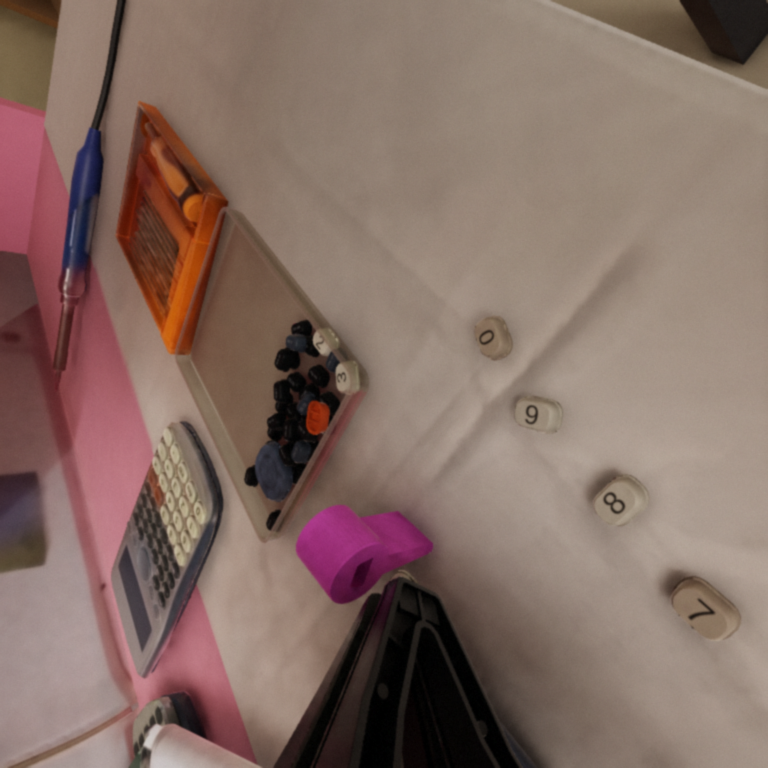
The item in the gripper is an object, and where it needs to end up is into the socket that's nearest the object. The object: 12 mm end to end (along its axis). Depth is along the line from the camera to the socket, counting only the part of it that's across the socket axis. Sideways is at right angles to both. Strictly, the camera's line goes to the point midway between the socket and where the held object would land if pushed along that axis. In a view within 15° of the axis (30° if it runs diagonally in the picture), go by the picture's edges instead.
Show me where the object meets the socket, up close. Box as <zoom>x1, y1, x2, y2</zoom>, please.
<zoom>330, 490, 440, 600</zoom>
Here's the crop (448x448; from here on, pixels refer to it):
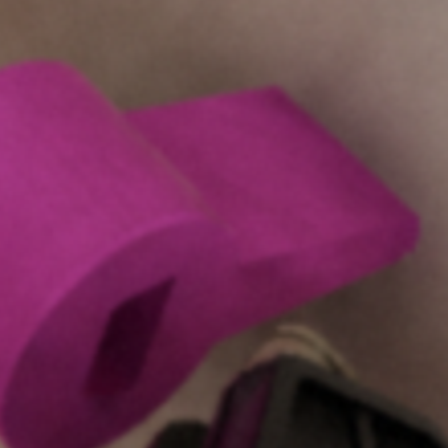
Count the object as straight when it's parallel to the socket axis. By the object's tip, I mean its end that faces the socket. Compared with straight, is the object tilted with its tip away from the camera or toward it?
It's tilted with its tip toward the camera.
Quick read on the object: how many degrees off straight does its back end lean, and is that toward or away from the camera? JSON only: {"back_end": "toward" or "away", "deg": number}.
{"back_end": "away", "deg": 21}
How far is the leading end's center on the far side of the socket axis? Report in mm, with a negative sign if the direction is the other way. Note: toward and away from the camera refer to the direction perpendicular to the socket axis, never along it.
+3.4
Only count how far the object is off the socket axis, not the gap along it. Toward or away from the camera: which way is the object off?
Away from the camera
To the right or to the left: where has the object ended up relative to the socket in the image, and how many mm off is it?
To the right, 4.8 mm
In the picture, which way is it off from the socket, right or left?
right
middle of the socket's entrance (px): (126, 342)
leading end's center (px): (244, 357)
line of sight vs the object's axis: 84°
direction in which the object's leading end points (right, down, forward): [-0.68, -0.64, 0.36]
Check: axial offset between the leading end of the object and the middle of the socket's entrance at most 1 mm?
no
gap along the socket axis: 4.8 mm
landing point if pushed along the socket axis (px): (198, 306)
